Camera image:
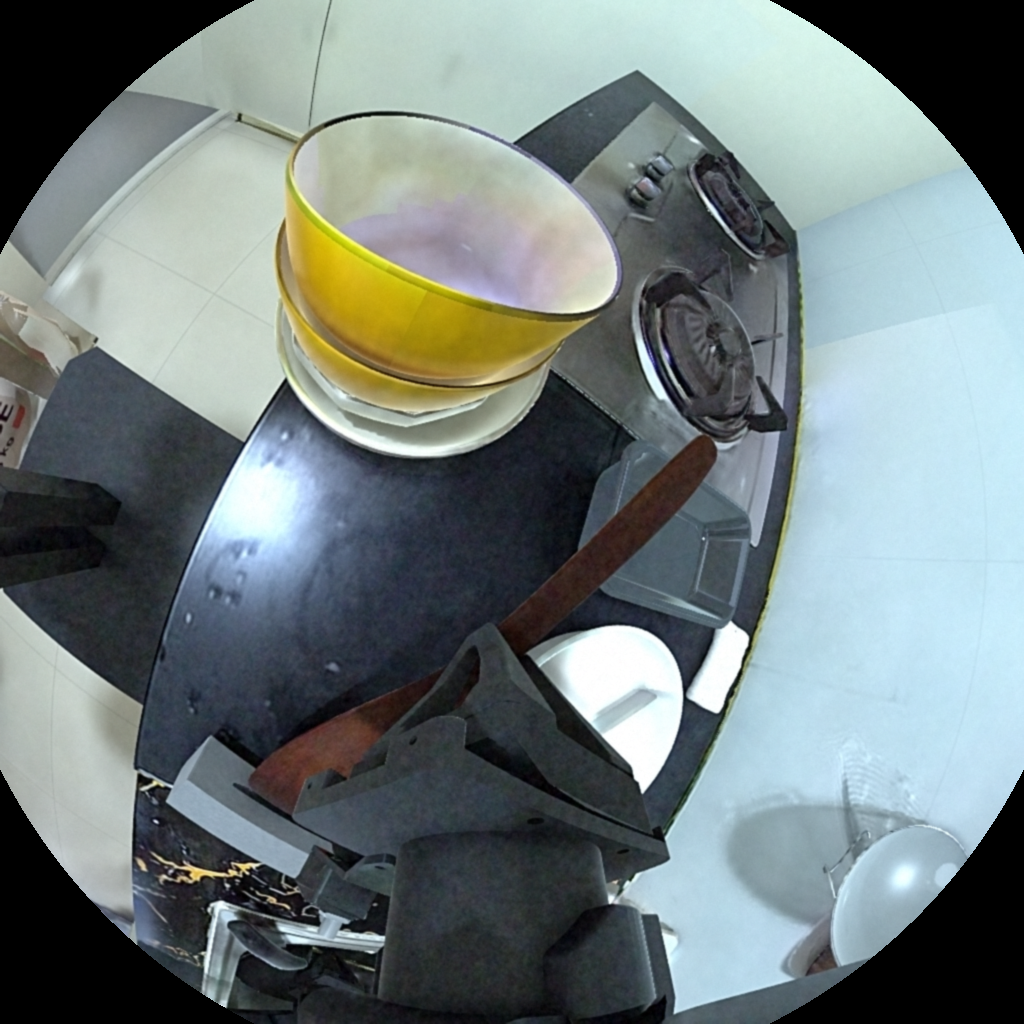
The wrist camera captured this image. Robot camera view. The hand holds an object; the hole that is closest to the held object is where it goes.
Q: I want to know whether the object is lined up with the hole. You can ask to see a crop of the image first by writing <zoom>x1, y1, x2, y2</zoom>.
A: <zoom>50, 390, 610, 950</zoom>
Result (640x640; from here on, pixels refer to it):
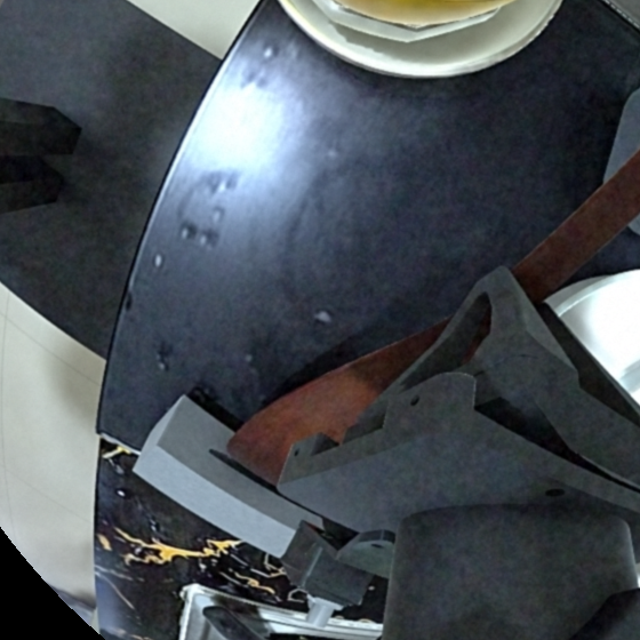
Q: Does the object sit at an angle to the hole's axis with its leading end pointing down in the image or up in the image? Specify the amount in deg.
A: 1° down
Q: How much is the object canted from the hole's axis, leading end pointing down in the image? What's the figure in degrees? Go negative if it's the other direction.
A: 1
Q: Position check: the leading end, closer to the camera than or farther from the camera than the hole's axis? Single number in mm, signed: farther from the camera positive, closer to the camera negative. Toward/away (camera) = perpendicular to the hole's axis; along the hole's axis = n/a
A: -4.1
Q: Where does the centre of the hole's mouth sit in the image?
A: (268, 483)
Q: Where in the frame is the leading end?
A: (274, 485)
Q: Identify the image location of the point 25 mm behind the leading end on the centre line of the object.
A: (296, 469)
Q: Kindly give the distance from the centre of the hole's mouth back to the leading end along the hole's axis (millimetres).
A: 8.6
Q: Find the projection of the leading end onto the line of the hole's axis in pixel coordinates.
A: (275, 478)
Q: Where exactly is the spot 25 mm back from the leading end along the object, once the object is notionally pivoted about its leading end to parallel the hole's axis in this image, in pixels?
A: (297, 470)
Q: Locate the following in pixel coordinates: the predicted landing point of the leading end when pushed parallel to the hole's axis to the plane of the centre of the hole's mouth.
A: (266, 489)
